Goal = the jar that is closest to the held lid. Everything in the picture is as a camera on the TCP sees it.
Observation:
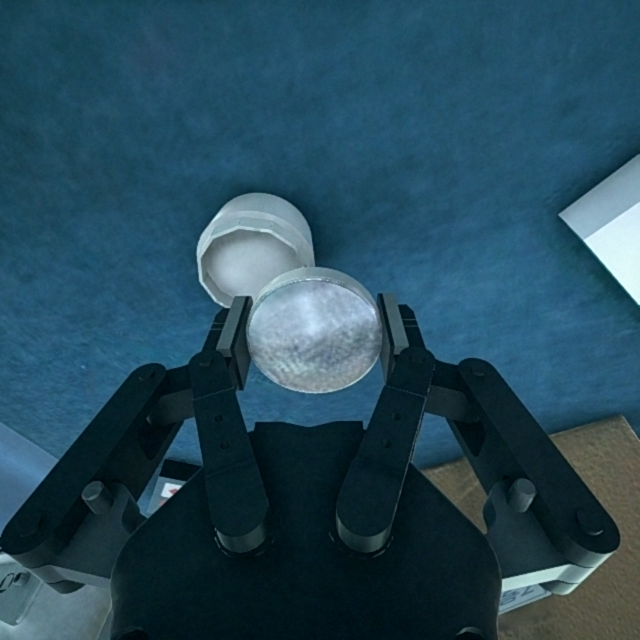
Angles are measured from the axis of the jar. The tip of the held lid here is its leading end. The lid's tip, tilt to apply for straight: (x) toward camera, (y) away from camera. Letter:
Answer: x

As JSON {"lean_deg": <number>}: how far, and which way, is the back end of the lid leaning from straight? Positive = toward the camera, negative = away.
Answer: {"lean_deg": 12}

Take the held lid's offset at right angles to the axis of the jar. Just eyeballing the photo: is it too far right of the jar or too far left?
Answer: It's too far right.

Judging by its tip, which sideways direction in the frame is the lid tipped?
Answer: Right

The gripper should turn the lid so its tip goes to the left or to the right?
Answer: So the tip goes to the left.

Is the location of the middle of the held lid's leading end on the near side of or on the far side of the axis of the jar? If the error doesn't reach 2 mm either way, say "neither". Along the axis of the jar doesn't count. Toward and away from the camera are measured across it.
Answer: Far side

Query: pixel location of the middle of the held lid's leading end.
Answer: (315, 326)

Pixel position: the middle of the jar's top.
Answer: (253, 276)

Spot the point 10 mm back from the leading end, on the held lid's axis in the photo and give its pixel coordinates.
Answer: (314, 339)

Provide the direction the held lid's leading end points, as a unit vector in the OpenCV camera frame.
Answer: [0.02, -0.50, 0.87]

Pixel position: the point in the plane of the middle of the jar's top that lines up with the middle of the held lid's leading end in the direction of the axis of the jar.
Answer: (316, 300)
